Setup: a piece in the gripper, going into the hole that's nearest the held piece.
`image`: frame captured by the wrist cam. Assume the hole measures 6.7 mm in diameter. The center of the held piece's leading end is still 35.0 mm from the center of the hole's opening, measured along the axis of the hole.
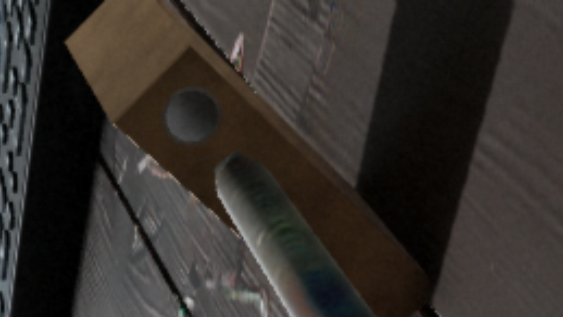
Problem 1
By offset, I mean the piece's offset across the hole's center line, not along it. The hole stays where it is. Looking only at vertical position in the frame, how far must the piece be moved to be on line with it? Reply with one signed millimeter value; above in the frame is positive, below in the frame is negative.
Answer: -8 mm

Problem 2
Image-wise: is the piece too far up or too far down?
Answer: Too far up

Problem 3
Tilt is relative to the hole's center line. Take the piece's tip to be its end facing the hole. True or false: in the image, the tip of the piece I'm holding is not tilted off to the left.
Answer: True

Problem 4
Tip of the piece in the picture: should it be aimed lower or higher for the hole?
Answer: higher

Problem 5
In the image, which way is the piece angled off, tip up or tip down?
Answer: Tip down

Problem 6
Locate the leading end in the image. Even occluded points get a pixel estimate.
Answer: x=227, y=159

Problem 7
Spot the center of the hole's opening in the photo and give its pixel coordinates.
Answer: x=192, y=116

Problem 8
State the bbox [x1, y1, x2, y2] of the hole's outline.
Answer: [165, 90, 217, 141]

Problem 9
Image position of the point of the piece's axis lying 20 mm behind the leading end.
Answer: x=262, y=213

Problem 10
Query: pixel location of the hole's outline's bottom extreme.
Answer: x=194, y=141

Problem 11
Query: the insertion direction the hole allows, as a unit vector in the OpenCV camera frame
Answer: [-0.37, -0.51, 0.77]

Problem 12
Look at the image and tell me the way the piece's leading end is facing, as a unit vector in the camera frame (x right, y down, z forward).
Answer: [-0.30, -0.42, 0.86]

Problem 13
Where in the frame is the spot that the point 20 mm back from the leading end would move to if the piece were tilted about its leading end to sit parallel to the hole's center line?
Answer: x=280, y=235

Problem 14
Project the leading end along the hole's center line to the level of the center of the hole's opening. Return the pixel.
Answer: x=154, y=55
